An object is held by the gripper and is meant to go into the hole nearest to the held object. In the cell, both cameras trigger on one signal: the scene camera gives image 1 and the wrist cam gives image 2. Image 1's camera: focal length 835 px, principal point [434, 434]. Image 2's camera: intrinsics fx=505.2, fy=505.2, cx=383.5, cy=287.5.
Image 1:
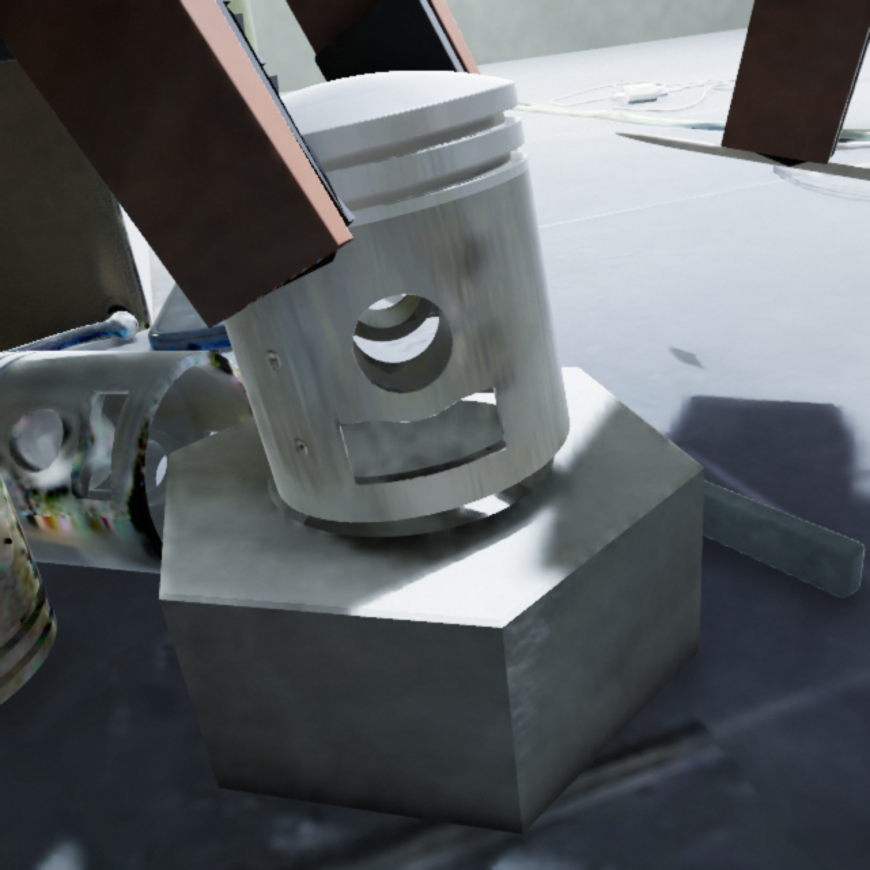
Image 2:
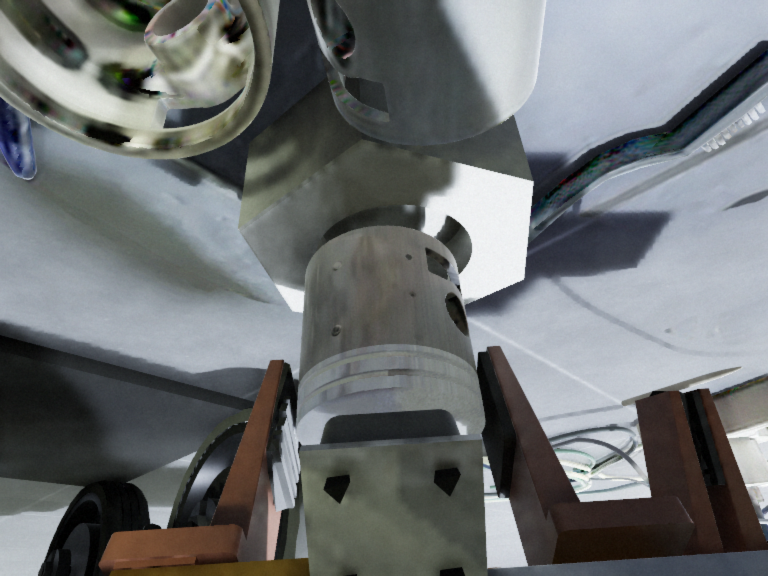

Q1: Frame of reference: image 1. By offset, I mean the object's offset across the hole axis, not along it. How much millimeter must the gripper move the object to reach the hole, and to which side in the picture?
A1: 3 mm to the left
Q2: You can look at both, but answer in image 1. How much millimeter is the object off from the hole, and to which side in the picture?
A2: 3 mm to the right
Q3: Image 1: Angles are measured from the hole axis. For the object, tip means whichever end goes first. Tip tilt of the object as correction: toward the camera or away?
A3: As correction, the tip should be tilted 3.0° away from the camera.
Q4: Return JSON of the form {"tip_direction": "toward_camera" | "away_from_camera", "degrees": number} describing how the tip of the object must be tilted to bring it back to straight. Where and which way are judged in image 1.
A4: {"tip_direction": "away_from_camera", "degrees": 3.0}
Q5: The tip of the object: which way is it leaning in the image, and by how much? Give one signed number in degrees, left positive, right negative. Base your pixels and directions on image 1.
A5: -5.3°
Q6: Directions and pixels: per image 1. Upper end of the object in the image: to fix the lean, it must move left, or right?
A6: right
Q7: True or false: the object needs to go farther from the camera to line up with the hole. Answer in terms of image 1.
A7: True
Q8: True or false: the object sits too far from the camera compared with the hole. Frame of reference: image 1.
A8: False
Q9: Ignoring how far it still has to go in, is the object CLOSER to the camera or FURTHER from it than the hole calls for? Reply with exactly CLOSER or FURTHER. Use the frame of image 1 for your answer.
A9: CLOSER
